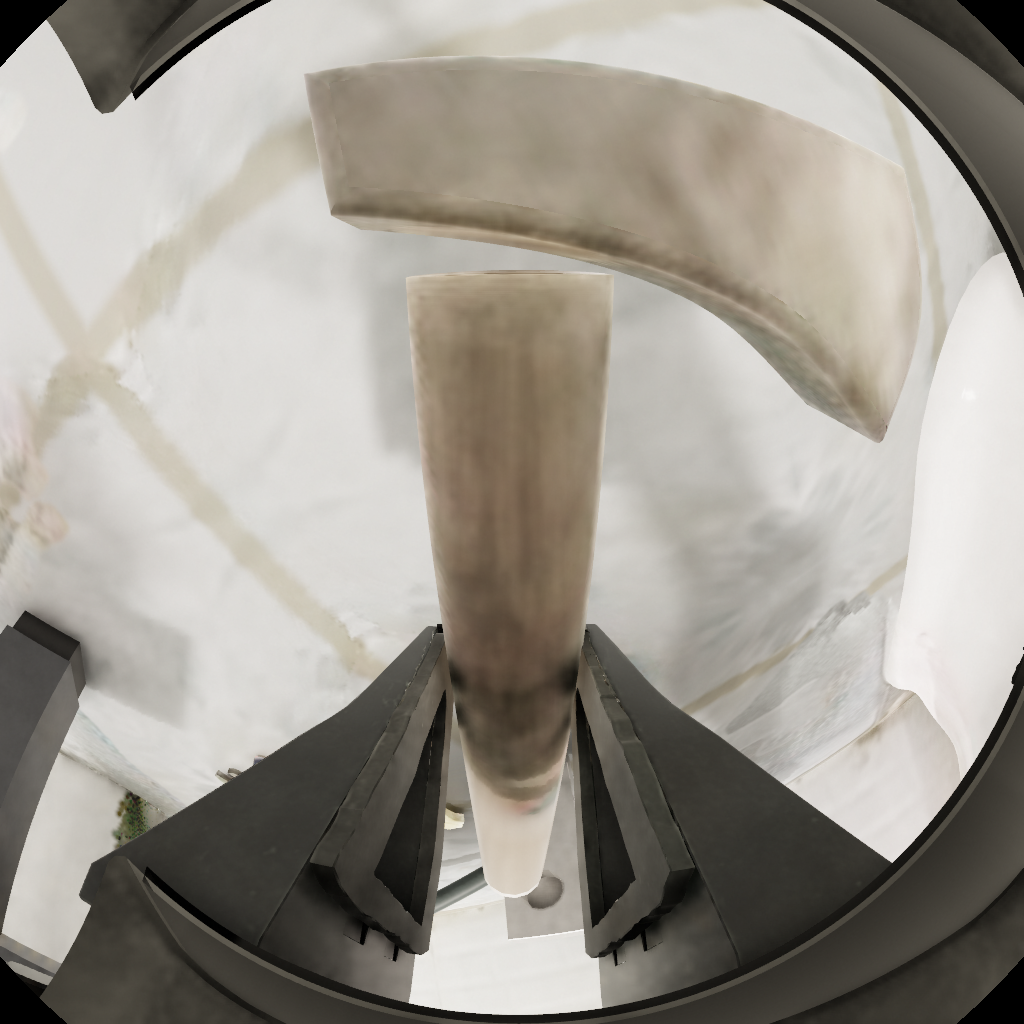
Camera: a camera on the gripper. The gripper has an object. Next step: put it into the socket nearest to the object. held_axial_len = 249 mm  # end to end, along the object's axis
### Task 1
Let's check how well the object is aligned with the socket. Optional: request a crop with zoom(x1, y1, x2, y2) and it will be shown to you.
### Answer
zoom(370, 750, 640, 1020)
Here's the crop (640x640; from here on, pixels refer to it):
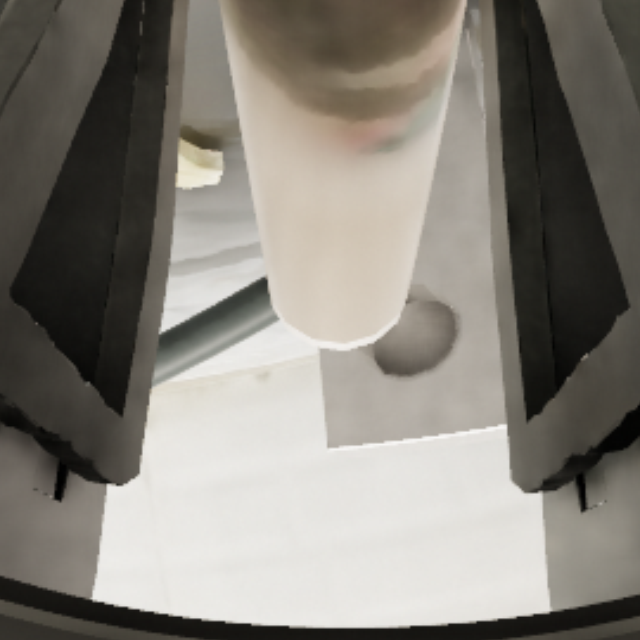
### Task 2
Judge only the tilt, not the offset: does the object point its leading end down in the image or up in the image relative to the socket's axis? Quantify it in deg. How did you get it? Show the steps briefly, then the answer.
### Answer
Leading end at (338, 290)
50 mm back along its center line: (330, 209)
If it were straight, that would be at (260, 223)
The difference has a component of 12.5 px up in the image
At about 5.75 px/mm, that's 12.5 / 5.75 = 2.2 mm
Its back end leans asin(2.2 / 50) = 3° that way, so its leading end points down in the image
So: 3° down
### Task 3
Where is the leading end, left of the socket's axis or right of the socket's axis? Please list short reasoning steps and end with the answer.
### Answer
Leading end at (338, 290), socket at (404, 329)
Gap along the axis ≈ 82.5 mm
Pushed straight in, it lands at (418, 353)
Its miss has a component of 12.9 px right
Scale that way ≈ 3.92 px/mm
Offset = 12.9 / 3.92 = 3.3 mm
So: Right
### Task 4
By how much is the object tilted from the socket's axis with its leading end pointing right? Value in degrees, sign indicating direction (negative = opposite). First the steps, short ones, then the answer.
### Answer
Leading end at (338, 290)
50 mm back along its center line: (330, 209)
If it were straight, that would be at (260, 223)
The difference has a component of 68.1 px right
At about 6.3 px/mm, that's 68.1 / 6.3 = 10.8 mm
Its back end leans asin(10.8 / 50) = 12° that way, so its leading end points left
So: -12
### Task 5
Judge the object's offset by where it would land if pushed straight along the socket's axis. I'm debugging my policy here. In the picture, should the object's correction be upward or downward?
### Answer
Upward
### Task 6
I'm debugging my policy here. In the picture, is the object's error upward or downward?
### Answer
Downward
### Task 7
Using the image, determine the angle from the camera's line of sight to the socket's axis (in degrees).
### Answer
15
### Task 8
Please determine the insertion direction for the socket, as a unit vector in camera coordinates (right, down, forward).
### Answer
[0.24, 0.82, 0.53]
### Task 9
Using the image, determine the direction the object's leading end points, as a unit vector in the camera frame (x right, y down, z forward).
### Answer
[0.03, 0.86, 0.50]
